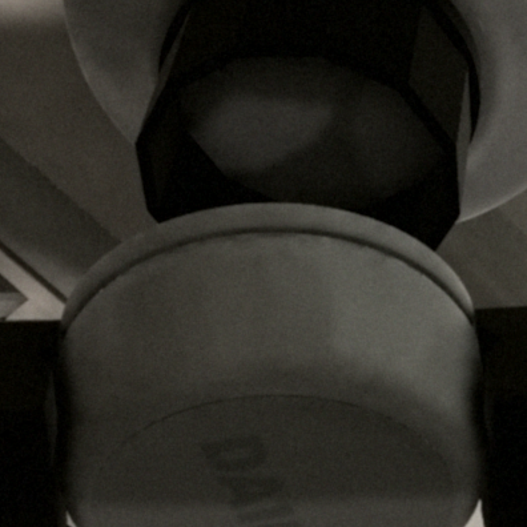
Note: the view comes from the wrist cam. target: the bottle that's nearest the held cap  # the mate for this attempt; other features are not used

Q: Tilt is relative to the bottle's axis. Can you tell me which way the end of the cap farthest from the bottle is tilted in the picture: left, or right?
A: Right

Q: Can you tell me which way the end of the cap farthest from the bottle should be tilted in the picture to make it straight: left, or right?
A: Left

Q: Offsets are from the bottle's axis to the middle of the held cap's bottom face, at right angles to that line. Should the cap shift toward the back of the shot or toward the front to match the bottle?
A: Toward the front

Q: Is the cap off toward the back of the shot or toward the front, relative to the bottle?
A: Toward the back

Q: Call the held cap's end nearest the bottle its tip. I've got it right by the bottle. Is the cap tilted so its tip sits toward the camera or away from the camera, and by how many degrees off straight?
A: Tip toward the camera, 6.3°

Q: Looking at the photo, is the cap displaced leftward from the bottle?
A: No

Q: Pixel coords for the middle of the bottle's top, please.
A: [296, 180]

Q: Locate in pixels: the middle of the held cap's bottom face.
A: [266, 342]

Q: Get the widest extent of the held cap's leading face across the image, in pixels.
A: 419

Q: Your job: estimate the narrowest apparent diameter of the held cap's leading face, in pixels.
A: 264

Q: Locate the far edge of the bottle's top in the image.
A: [269, 299]

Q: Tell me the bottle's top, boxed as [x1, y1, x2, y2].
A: [138, 45, 457, 301]

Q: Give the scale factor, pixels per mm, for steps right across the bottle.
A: 9.6

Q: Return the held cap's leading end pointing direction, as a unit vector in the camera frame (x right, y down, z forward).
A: [0.00, -0.73, 0.68]

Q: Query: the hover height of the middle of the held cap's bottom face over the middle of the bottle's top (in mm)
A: 22.2

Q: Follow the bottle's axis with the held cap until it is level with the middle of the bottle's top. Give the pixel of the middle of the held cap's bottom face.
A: [299, 200]
